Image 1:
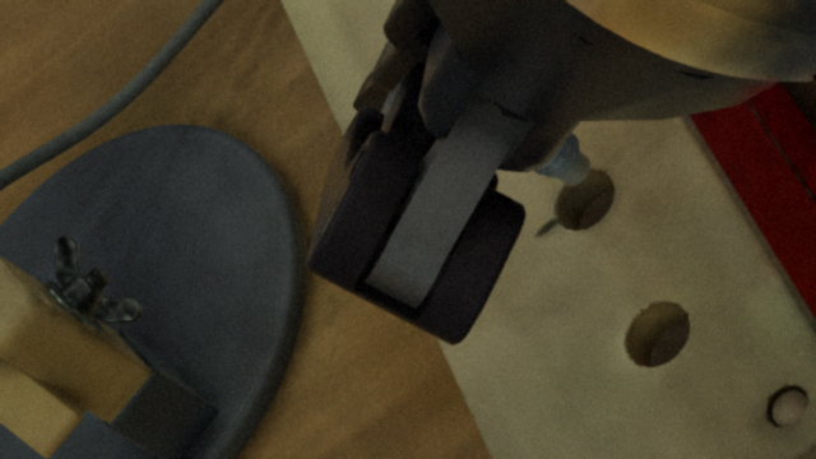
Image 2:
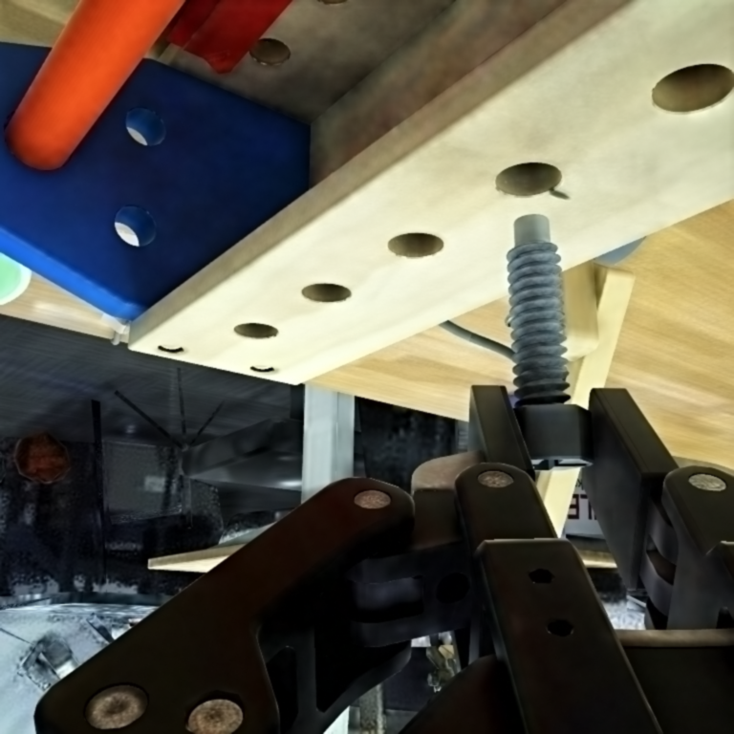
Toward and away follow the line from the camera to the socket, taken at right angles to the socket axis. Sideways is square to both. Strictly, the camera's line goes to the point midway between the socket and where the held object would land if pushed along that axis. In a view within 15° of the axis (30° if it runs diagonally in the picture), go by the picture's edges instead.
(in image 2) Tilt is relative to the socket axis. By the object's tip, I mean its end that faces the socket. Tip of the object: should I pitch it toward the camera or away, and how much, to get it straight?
Away, 4°
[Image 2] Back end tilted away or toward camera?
away
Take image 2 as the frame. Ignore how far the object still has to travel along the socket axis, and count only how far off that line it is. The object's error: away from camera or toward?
Toward the camera.
